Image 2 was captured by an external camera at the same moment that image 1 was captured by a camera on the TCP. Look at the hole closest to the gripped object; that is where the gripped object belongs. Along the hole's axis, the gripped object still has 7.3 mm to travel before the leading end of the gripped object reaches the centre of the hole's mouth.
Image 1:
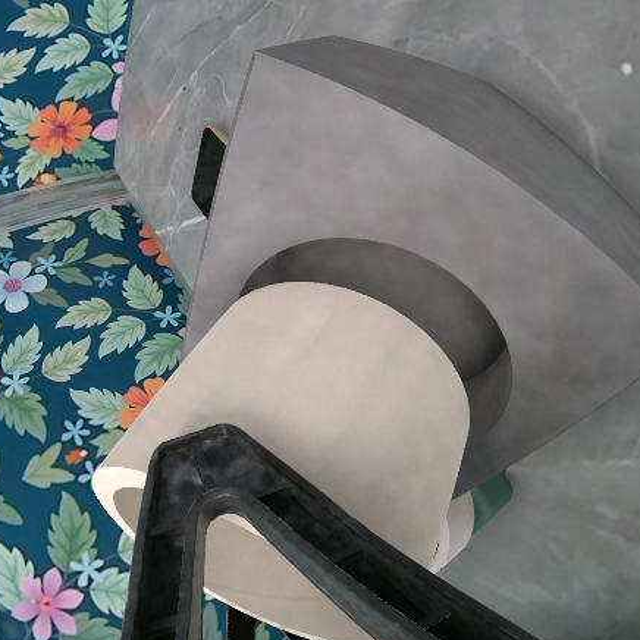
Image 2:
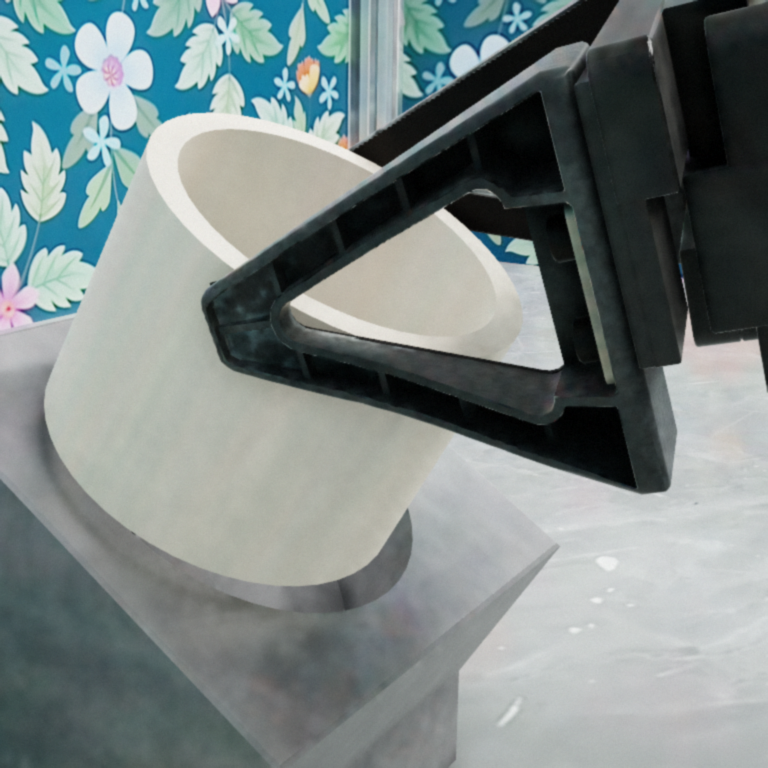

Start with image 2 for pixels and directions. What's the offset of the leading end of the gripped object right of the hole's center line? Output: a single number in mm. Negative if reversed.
-7.0
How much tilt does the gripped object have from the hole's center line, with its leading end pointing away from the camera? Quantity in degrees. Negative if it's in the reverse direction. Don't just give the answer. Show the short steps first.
If it were straight, the gripped object would be seen about 55° from end-on
It's seen about 56° from end-on
Its back end leans 56 - 55 = 1° away from the camera, so its leading end points towards the camera
Answer: -1
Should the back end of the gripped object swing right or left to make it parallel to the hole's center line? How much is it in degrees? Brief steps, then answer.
Leading end at x=226, y=447
30 mm back along its center line: x=282, y=340
If it were straight, that would be at x=287, y=343
The difference has a component of 5.5 px left
At about 4.9 px/mm, that's 5.5 / 4.9 = 1.1 mm
Its back end leans asin(1.1 / 30) = 2° that way, so its leading end points right
Answer: 2° right
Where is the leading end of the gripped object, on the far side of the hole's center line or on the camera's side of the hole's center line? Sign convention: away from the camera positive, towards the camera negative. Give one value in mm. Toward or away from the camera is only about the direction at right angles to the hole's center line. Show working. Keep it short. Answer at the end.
Image 2: leading end at x=226, y=447, hole at x=251, y=468
Image 1: leading end at x=333, y=400, hole at x=365, y=369
Let g be the gap along the axis, d the offset away from image 2's camera, and s the offset to the right in image 2
s ≈ -7.0 mm
In image 2 it looks 1.0 mm out along the axis: 0.81 g + 0.58 d + 0.01 s = 1.0
In image 1 it looks 11.9 mm out along the axis: 0.73 g - 0.67 d - 0.15 s = 11.9
Solving: g = 7.3 mm, d = -8.3 mm
Answer: -8.3
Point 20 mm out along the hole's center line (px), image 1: x=343, y=421
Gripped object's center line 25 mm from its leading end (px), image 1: x=298, y=466
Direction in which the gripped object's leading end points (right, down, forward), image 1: [0.43, -0.72, 0.55]
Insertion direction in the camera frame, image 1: [0.39, -0.74, 0.55]
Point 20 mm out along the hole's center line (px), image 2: x=290, y=403
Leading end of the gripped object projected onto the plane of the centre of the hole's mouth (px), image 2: x=212, y=471
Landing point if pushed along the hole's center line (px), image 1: x=341, y=383
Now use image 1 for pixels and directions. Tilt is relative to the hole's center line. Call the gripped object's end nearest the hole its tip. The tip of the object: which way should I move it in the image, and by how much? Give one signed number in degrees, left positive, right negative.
2°
